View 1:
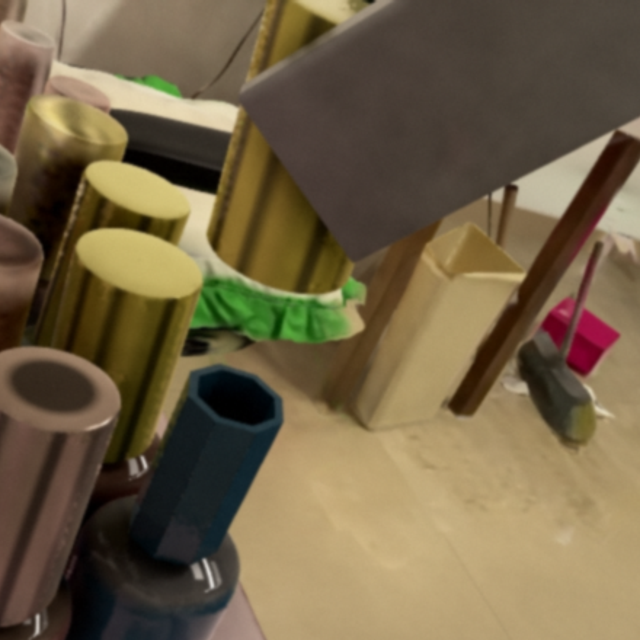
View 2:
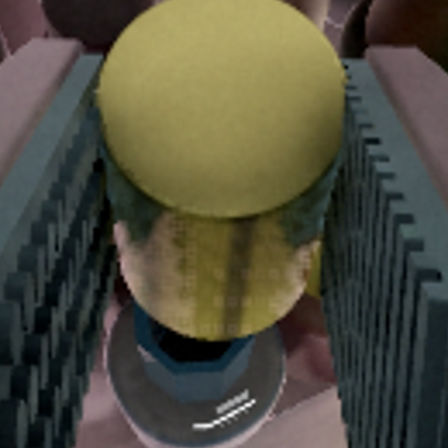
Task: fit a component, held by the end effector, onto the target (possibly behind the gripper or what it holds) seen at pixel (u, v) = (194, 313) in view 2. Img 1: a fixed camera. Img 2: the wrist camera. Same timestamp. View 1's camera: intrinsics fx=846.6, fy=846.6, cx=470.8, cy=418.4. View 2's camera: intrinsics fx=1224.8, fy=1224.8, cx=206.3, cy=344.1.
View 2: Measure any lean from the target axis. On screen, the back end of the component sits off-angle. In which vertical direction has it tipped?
Up
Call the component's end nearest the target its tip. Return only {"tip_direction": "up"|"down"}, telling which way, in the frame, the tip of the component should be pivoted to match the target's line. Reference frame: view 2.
{"tip_direction": "up"}
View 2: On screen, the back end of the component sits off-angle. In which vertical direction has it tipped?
Up
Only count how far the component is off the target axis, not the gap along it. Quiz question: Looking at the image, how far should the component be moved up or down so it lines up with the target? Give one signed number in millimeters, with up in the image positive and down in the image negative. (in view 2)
-2.8 mm
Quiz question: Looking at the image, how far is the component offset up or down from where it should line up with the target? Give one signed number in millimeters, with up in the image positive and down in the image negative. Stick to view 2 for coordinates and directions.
+2.8 mm
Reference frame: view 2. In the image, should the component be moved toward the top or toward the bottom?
Bottom
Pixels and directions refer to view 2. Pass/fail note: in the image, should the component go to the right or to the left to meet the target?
To the left
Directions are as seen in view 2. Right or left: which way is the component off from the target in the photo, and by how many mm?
Right, 2.5 mm
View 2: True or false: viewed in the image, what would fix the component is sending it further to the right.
False
